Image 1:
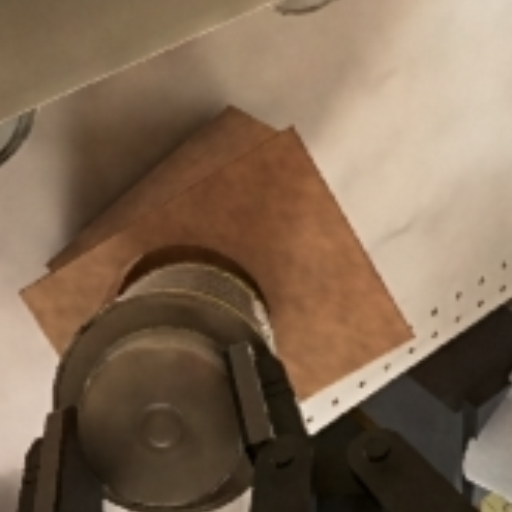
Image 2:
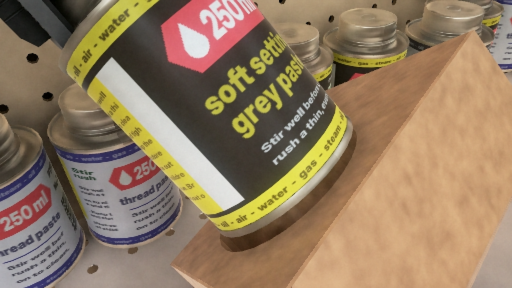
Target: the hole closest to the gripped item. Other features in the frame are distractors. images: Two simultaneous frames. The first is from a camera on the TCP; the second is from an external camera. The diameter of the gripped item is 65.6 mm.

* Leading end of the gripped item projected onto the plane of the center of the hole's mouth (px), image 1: (191, 342)
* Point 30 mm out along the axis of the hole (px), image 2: (234, 128)
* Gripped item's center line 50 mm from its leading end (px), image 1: (178, 379)
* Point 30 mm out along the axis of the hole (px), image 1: (176, 349)
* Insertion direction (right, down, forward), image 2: [0.65, 0.72, 0.22]
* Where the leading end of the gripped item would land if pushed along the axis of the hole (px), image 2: (291, 182)
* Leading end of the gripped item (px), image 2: (282, 172)
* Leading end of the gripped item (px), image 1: (190, 345)
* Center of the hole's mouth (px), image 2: (284, 183)
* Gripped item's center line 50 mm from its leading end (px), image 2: (194, 73)
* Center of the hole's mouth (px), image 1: (184, 332)
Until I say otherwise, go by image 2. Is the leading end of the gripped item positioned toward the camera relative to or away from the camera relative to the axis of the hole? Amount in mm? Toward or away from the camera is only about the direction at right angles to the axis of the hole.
Toward, 4.7 mm
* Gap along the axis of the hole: 5.3 mm
